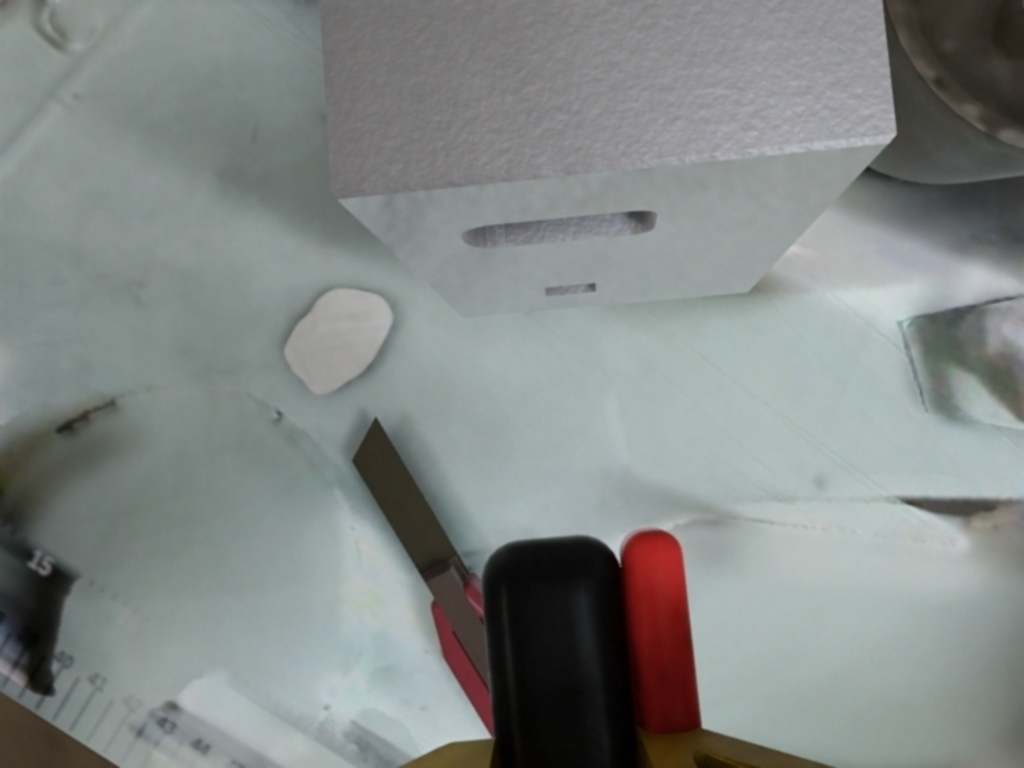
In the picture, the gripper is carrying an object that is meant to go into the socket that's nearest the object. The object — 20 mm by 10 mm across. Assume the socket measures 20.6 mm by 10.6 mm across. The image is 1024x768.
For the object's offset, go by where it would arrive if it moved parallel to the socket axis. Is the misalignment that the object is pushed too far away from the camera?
No
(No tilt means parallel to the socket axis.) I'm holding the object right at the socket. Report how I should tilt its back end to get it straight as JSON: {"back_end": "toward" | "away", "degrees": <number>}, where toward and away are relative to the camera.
{"back_end": "away", "degrees": 2}
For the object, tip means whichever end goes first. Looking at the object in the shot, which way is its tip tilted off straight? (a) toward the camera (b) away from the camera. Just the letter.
b
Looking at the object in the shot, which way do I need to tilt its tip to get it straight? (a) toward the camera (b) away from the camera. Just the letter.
a
